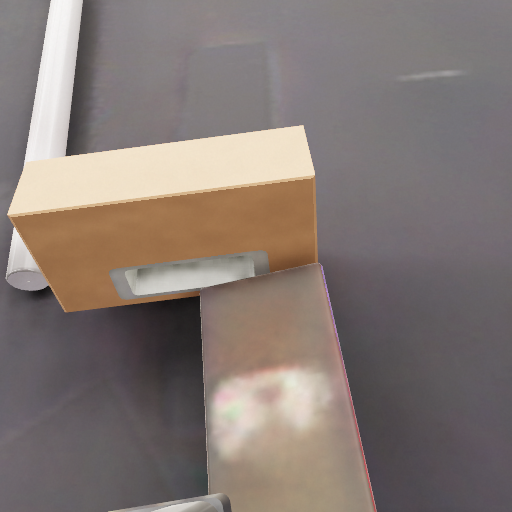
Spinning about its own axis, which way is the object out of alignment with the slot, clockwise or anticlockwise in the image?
It's out anticlockwise.

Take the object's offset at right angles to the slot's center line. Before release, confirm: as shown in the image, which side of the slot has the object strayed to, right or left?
Right

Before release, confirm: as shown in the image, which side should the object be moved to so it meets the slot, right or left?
Left

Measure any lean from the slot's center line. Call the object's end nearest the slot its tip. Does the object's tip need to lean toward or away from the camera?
It needs to lean away from the camera.

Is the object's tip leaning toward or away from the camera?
It's leaning toward the camera.

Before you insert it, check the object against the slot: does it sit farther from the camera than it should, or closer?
Farther
